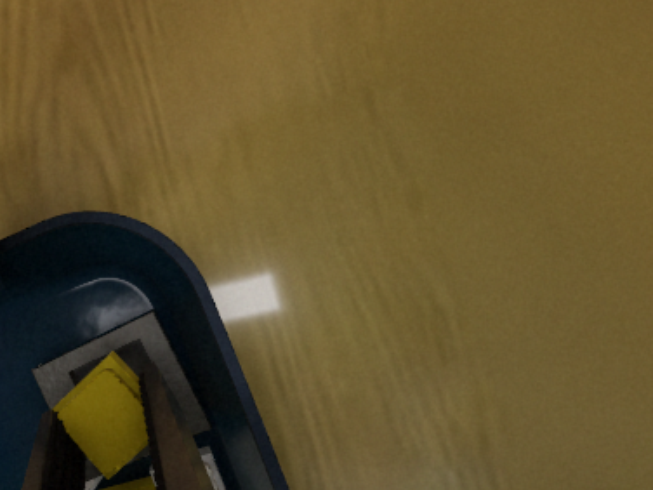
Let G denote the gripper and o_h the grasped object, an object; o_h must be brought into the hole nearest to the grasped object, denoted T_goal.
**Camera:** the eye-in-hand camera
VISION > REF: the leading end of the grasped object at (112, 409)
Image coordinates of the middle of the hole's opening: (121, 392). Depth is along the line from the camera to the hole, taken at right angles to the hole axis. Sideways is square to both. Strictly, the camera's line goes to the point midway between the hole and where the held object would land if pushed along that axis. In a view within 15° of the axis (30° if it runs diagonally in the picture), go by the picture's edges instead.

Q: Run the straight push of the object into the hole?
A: No. Twist the object 18° clockwise, as seen from its back end. Then guide it straight in.
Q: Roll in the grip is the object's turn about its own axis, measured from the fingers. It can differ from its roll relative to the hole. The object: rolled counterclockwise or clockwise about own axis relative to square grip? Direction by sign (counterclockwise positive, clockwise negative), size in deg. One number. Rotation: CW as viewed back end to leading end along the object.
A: 17
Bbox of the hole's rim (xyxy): [68, 338, 176, 445]
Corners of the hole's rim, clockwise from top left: (68, 372), (139, 338), (176, 413), (103, 445)
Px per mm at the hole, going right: 2.3
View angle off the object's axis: 20°
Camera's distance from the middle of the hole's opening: 18.4 cm
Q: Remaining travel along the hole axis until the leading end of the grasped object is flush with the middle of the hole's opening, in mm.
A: Hard to tell from this far: about 19 to 39 mm. A closer look would settle it.
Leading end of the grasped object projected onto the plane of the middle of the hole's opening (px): (122, 388)
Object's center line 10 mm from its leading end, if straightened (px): (108, 417)
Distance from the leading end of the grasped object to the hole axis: 1.7 mm
